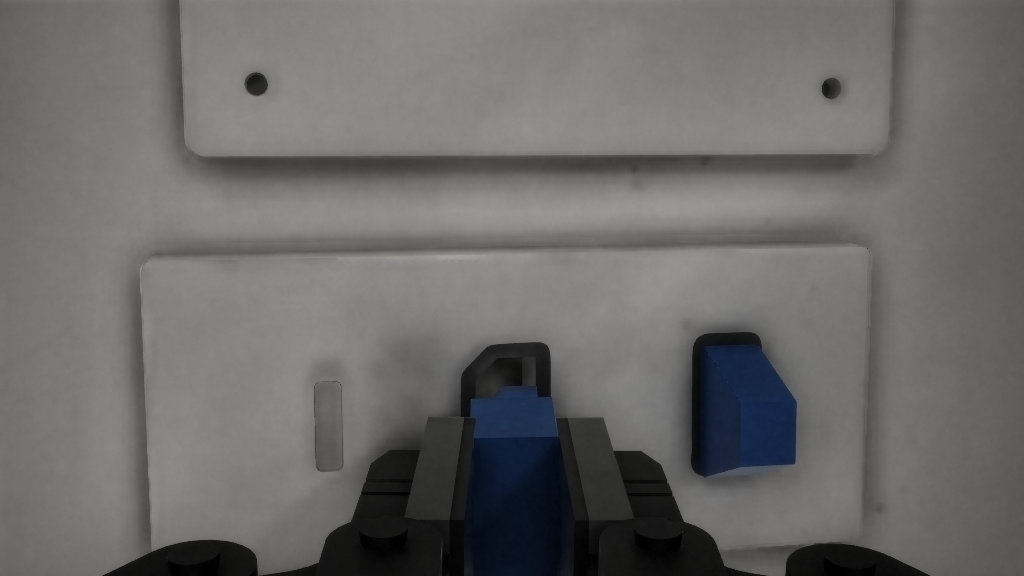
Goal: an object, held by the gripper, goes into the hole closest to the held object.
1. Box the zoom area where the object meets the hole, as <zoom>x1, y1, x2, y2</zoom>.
<zoom>350, 306, 620, 576</zoom>
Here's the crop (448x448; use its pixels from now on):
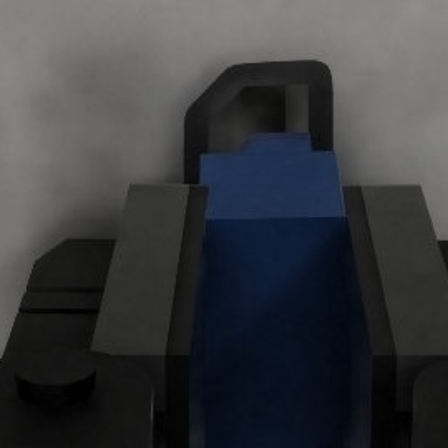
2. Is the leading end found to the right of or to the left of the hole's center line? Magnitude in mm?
0.7 mm right
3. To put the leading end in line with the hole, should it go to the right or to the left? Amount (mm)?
0.7 mm left
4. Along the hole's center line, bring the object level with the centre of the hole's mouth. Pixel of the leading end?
[266, 218]
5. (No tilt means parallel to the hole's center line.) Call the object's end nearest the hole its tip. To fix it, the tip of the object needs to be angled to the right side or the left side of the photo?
It needs to be angled to the left side.
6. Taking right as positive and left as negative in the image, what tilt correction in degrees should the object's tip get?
-10°
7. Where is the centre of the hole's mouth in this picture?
[259, 181]
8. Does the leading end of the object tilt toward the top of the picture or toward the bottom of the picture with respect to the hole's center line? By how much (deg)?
6° up
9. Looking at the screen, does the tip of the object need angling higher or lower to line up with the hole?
Lower
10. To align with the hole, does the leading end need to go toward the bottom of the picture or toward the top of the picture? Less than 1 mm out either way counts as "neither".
up
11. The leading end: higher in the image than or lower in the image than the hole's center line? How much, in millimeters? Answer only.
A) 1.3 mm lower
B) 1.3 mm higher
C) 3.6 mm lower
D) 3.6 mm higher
C
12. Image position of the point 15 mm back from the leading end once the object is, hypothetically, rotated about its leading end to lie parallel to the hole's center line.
[300, 265]
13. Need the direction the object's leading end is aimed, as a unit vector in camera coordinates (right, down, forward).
[-0.01, -0.22, 0.98]
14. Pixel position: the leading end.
[268, 222]
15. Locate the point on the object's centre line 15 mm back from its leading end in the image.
[271, 282]
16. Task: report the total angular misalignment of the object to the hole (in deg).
11
